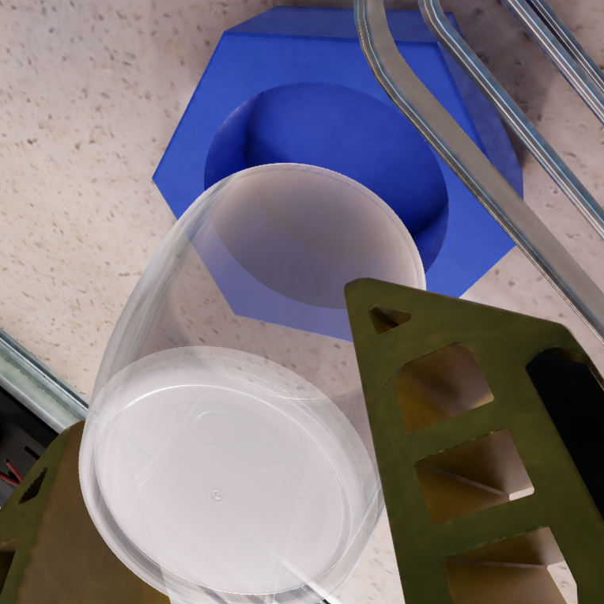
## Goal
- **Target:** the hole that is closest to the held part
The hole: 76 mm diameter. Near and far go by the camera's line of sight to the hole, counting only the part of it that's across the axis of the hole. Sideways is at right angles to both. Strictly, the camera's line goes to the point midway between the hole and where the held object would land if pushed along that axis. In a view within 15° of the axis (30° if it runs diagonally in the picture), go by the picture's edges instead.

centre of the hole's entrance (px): (316, 204)
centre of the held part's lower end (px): (290, 289)
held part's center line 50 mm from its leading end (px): (253, 390)
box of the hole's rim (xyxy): [204, 82, 448, 308]
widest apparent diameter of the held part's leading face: 263 px
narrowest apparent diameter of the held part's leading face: 235 px
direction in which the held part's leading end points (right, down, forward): [0.23, -0.27, 0.94]
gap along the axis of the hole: 23.9 mm
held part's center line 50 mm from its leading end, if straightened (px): (217, 419)
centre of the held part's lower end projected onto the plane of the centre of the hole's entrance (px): (313, 247)
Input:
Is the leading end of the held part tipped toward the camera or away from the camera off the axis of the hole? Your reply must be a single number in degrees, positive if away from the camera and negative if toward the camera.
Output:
14
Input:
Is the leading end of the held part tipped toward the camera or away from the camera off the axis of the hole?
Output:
away
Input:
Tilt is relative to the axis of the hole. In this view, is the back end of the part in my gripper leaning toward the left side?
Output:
No
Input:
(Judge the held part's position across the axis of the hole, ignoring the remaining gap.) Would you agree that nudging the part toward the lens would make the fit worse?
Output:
No
